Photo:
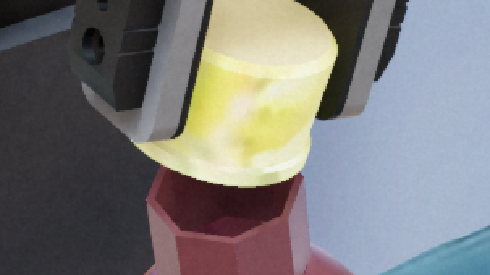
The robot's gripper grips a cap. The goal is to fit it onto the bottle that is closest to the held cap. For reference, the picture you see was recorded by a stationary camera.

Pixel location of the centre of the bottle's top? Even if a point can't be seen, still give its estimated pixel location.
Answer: (224,187)
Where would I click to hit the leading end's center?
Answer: (213,136)
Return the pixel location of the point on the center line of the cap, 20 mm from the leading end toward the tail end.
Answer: (243,36)
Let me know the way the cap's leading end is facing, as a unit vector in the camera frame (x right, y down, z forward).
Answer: [-0.26, 0.84, 0.48]
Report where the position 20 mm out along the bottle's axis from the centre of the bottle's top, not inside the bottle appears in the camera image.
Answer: (214,103)
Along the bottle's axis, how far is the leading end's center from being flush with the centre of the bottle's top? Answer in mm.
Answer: 12.5 mm
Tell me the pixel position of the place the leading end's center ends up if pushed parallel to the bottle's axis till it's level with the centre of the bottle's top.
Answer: (219,188)
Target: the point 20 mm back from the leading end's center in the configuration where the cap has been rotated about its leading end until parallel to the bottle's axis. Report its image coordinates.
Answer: (203,49)
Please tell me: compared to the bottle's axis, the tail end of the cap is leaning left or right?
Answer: right
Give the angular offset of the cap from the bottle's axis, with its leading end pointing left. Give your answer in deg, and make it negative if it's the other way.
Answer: +20
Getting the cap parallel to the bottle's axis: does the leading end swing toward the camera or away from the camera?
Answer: away
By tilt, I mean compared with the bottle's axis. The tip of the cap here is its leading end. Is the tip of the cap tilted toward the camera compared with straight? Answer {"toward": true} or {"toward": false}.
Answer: {"toward": true}
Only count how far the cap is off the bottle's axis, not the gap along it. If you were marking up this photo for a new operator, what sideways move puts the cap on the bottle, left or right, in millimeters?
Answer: Right, 0.9 mm
